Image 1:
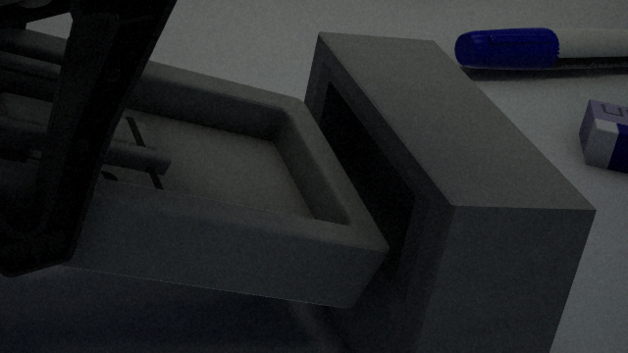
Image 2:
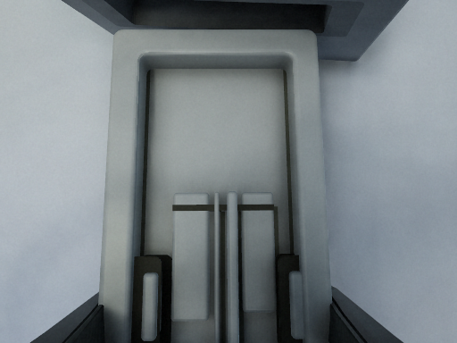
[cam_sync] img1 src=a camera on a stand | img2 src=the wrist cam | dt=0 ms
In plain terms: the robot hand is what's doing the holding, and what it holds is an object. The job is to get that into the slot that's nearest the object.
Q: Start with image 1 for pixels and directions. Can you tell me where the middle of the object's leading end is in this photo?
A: (328, 199)

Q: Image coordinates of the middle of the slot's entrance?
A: (359, 172)

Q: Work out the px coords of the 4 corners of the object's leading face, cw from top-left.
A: (304, 98), (394, 251), (354, 310), (271, 154)

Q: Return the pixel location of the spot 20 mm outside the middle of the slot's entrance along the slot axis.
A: (278, 169)

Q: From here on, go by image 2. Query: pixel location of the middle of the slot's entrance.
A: (218, 16)

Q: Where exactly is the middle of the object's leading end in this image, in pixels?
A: (216, 44)

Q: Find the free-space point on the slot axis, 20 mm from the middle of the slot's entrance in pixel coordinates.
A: (211, 88)

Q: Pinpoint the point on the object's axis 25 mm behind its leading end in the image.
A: (216, 122)

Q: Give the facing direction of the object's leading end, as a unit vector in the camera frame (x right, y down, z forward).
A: [-0.01, -0.98, 0.17]

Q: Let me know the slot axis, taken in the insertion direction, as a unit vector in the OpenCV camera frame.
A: [0.10, -0.99, -0.09]

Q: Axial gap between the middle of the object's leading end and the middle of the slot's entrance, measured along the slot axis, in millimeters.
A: 6 mm

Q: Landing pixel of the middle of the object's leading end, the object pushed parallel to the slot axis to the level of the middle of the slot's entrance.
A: (217, 26)

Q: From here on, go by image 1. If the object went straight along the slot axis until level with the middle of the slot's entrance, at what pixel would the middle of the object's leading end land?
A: (350, 199)

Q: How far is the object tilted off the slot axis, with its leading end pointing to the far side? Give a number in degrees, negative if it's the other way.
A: 13.9

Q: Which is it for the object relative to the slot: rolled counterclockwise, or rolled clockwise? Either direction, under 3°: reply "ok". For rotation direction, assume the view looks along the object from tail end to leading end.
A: Clockwise

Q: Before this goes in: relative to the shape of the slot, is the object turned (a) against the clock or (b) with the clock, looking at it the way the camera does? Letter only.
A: b

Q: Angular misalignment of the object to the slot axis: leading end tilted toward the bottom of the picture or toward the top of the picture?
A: Down

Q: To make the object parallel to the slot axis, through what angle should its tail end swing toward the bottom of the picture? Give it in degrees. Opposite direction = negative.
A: 8.2

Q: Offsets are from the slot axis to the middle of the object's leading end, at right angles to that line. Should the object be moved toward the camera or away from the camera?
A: toward the camera

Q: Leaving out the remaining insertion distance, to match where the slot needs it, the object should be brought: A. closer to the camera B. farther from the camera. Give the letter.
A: A

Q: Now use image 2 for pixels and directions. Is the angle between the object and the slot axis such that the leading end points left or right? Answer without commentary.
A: Left

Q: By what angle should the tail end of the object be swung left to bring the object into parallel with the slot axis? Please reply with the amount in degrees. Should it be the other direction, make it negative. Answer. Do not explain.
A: 4.9
